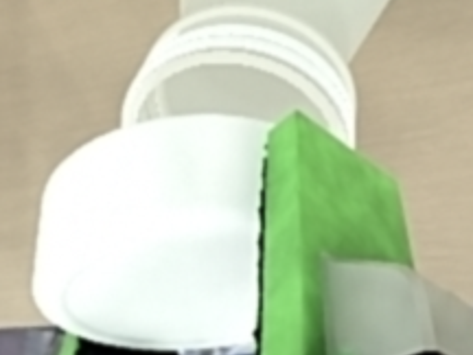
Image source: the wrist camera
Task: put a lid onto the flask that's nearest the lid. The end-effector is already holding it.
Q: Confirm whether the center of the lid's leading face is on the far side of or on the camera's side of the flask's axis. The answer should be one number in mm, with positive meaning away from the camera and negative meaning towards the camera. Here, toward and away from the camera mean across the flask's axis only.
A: +4.0
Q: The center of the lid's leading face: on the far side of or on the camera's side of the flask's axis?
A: Far side
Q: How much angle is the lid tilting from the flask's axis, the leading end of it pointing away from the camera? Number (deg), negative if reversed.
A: -10
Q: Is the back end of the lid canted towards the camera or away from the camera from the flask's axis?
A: Away
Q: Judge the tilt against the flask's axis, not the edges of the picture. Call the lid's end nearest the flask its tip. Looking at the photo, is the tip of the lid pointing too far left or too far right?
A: It's pointing too far left.
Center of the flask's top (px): (230, 151)
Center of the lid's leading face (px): (195, 206)
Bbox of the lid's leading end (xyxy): [43, 110, 339, 269]
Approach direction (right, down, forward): [0.19, -0.63, 0.76]
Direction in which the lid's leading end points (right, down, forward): [-0.09, -0.80, 0.59]
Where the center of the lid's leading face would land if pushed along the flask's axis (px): (210, 160)
